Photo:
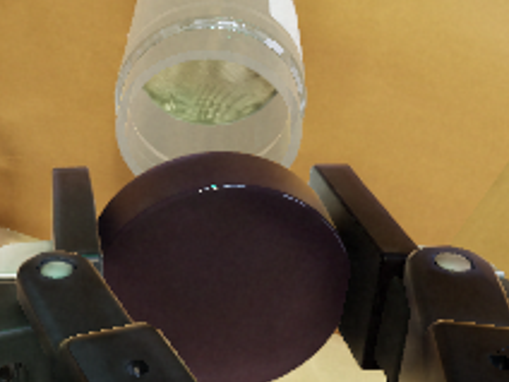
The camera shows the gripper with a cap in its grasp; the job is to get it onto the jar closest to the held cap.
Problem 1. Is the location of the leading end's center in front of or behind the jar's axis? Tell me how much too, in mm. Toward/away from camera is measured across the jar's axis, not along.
behind, 5.5 mm
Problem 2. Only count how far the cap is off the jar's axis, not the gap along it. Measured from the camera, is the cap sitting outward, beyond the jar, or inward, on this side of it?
Outward
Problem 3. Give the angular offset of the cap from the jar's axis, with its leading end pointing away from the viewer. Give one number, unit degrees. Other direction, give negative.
+4.7
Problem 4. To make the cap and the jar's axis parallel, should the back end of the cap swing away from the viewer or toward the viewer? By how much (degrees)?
away, 4.7 degrees
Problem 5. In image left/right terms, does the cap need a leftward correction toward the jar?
Yes
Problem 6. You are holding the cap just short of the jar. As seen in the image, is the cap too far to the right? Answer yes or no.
Yes
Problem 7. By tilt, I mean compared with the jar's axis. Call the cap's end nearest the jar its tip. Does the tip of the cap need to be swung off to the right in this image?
Yes.
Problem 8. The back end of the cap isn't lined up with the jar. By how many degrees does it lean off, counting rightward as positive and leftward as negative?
+11.0°
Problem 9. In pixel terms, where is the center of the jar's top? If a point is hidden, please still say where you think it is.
(206, 132)
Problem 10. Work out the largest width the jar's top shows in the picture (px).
187 px
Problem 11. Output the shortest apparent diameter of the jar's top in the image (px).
154 px
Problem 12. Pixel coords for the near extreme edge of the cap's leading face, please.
(211, 150)
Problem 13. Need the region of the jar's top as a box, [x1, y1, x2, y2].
[115, 49, 300, 205]
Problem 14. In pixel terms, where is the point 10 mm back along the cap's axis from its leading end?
(218, 291)
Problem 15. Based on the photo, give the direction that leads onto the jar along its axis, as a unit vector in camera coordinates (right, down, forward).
[0.19, -0.55, 0.81]
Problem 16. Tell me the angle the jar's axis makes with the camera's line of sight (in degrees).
31.2 degrees
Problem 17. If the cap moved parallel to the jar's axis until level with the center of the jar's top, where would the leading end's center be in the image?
(212, 154)
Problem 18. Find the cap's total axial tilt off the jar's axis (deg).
11.9 degrees
